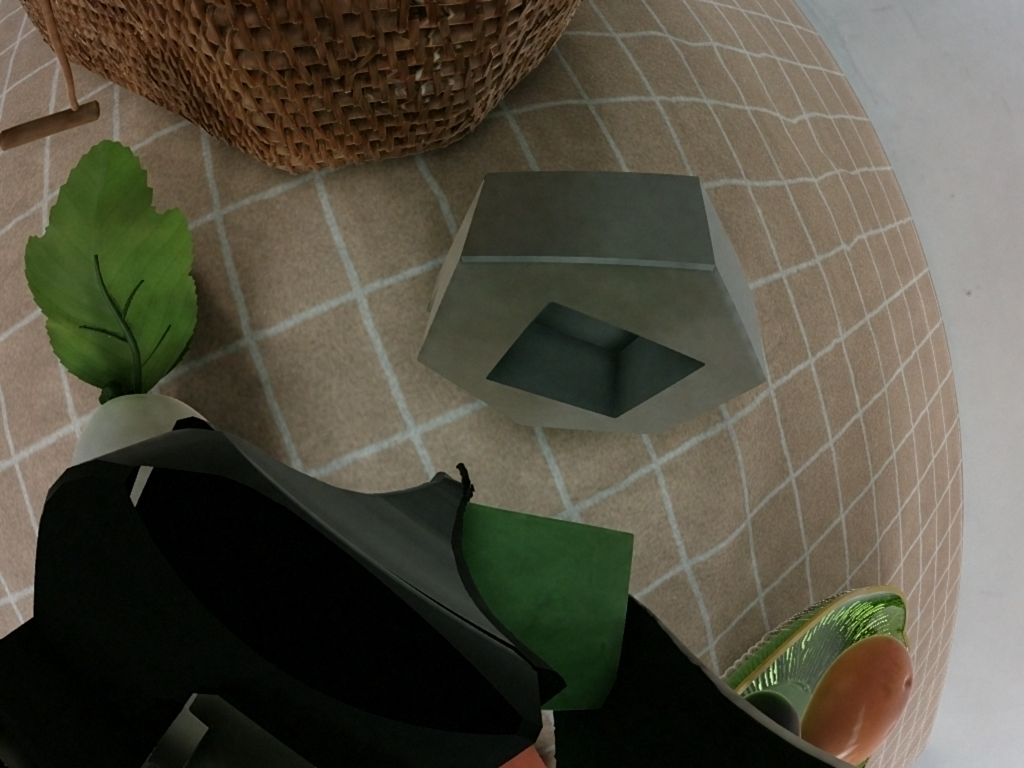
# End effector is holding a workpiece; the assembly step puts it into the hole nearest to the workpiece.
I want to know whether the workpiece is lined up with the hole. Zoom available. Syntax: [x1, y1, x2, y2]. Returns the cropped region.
[290, 250, 750, 710]
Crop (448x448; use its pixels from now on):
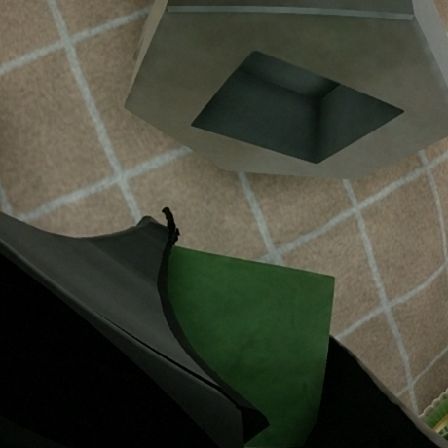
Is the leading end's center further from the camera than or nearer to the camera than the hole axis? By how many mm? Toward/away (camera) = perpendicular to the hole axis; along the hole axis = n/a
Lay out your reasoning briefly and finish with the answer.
Leading end at (220, 265), hole at (291, 118)
Gap along the axis ≈ 33.5 mm
Pushed straight in, it lands at (241, 123)
Its miss has a component of 10.7 px further from the camera
Scale that way ≈ 2.08 px/mm
Offset = 10.7 / 2.08 = 5.1 mm
Final answer: 5.1 mm further
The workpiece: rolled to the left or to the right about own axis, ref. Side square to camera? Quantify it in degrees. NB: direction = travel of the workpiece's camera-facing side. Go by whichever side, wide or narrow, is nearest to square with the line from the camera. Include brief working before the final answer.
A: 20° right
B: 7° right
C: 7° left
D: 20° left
Across its leading end, its midline runs from (138, 247) to (292, 279)
Square to the camera, that would run from (138, 252) to (302, 276)
So it's rolled about 20° to the right
Final answer: A
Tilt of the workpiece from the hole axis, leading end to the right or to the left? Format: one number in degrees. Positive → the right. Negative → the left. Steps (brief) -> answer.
Leading end at (220, 265)
10 mm back along its center line: (213, 313)
If it were straight, that would be at (212, 313)
The difference has a component of 0.1 px to the right
At about 4.94 px/mm, that's 0.1 / 4.94 = 0.0 mm
Its tail end leans asin(0.0 / 10) = 0° that way
Final answer: 0
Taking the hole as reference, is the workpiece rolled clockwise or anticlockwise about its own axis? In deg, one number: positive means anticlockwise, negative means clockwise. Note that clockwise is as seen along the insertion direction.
0
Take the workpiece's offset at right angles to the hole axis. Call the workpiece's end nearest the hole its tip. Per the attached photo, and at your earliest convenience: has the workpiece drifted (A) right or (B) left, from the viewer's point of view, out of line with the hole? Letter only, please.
B
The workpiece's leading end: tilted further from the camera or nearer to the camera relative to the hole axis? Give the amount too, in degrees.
0°
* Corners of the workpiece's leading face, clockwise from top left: (125, 256), (158, 235), (337, 271), (259, 283)
